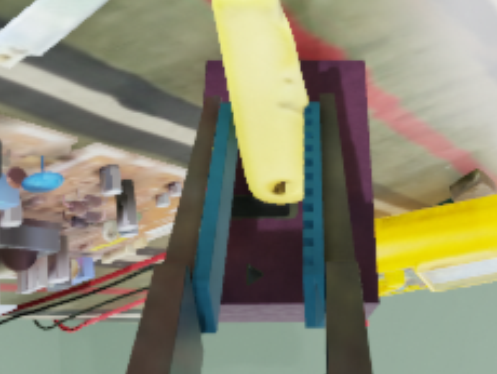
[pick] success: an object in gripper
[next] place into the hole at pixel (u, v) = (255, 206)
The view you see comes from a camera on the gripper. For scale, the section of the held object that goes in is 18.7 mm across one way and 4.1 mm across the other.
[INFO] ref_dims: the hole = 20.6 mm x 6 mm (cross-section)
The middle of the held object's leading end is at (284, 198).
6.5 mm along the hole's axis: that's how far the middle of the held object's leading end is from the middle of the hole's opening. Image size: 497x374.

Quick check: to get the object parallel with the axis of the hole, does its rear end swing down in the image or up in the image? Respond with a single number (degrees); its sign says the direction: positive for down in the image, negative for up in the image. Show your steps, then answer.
Leading end at (284, 198)
50 mm back along its center line: (266, 100)
If it were straight, that would be at (281, 139)
The difference has a component of 41.4 px up in the image
At about 4.12 px/mm, that's 41.4 / 4.12 = 10.0 mm
Its rear end leans asin(10.0 / 50) = 12° that way, so its leading end points down in the image
Answer: +12

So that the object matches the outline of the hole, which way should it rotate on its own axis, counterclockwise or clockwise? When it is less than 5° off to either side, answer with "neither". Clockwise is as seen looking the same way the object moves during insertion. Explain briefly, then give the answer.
Across its leading end, its midline runs from (267, 199) to (300, 197)
Matched to the hole, that would run from (267, 199) to (300, 198)
So it's rolled about 1° counterclockwise
Answer: neither

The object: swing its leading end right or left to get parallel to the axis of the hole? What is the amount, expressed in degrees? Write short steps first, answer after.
Leading end at (284, 198)
50 mm back along its center line: (266, 100)
If it were straight, that would be at (281, 139)
The difference has a component of 16.1 px left
At about 4.32 px/mm, that's 16.1 / 4.32 = 3.7 mm
Its rear end leans asin(3.7 / 50) = 4° that way, so its leading end points right
Answer: left, 4°

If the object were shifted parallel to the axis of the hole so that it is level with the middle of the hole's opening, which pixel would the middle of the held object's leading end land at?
(284, 204)

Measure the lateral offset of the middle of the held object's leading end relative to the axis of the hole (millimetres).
8.7 mm
